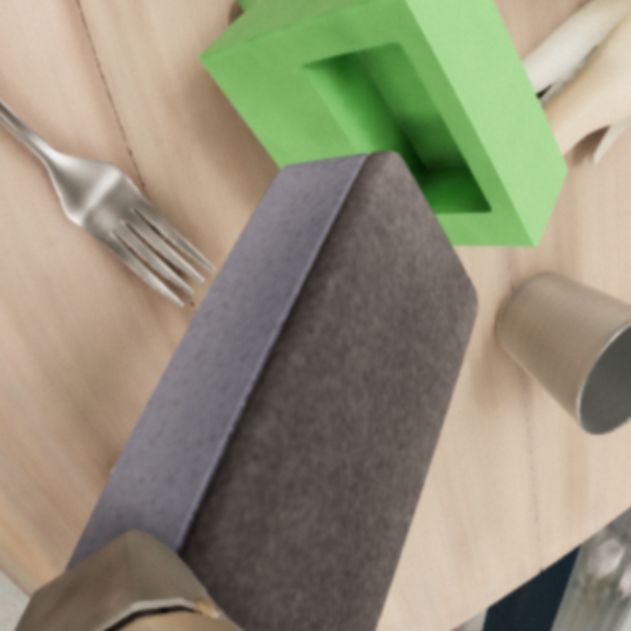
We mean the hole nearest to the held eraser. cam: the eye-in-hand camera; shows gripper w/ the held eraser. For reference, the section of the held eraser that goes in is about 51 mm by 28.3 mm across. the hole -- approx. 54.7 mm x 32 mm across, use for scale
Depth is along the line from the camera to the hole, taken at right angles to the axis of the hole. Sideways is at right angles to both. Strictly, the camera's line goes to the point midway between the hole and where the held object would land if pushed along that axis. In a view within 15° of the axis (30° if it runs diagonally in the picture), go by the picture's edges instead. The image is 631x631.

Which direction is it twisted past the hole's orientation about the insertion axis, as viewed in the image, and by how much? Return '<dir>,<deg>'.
clockwise,4
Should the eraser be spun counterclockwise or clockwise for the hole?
Counterclockwise
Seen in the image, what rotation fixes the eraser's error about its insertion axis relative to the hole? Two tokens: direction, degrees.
anticlockwise 4
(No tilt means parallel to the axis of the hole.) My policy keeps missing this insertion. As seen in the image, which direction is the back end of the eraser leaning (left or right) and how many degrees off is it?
Right, 6 degrees
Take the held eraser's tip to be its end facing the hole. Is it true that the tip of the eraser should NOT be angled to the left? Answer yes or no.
yes
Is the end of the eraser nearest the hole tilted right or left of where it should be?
left
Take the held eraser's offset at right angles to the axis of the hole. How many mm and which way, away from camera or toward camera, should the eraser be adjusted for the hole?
4.3 mm away from the camera.
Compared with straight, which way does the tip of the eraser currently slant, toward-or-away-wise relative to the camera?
Away from the camera
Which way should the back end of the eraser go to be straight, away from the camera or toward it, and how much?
Away from the camera, 5 degrees.
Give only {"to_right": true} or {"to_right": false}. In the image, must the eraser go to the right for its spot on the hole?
{"to_right": false}
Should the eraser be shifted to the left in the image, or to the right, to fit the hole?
It should be shifted to the left.
